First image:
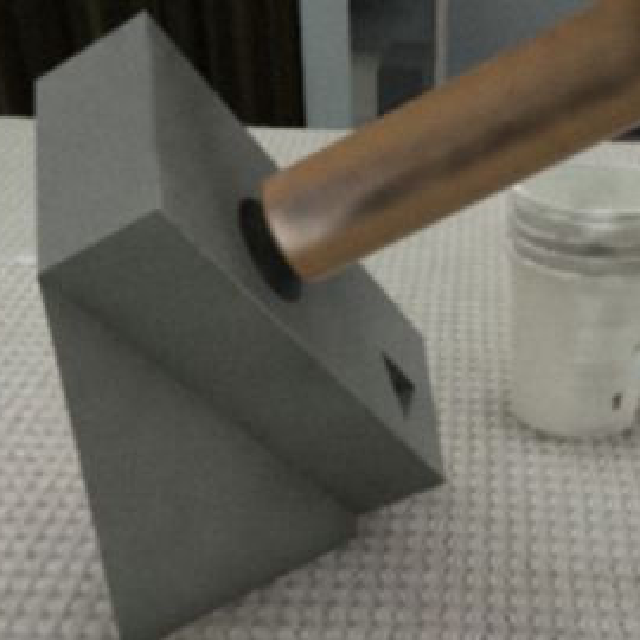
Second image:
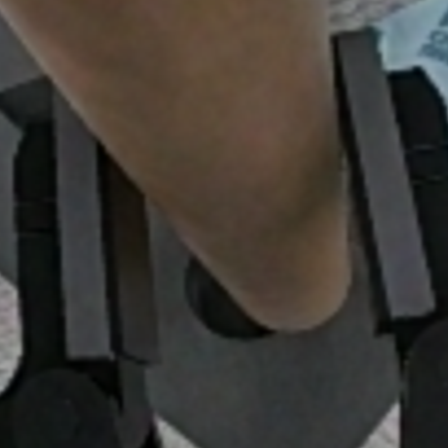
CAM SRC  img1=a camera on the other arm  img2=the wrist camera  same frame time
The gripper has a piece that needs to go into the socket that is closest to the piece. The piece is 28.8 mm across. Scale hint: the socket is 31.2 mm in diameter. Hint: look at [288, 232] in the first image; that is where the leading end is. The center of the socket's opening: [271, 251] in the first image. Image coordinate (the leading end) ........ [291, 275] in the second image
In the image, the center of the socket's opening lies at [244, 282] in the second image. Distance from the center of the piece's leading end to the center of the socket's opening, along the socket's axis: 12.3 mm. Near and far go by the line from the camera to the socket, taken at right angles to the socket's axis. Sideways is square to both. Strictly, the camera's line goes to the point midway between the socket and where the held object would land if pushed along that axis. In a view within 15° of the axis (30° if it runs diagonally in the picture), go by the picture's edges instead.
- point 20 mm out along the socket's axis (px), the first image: [329, 221]
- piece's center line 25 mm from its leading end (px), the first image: [366, 192]
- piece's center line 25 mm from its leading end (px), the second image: [283, 258]
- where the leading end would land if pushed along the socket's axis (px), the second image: [294, 282]
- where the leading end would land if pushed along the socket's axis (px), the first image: [252, 251]
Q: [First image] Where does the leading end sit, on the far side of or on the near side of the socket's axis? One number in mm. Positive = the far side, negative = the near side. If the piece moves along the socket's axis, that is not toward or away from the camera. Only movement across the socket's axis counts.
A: -13
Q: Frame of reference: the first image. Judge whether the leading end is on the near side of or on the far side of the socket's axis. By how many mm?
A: 13 mm to the near side
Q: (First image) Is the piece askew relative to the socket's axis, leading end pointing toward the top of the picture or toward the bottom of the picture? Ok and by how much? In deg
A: 0.2° up
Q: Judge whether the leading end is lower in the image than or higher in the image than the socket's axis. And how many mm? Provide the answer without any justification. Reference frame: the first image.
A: 2 mm higher
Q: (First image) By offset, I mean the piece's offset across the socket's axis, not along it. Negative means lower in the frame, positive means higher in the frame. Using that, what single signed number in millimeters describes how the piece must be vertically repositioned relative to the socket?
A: -2 mm
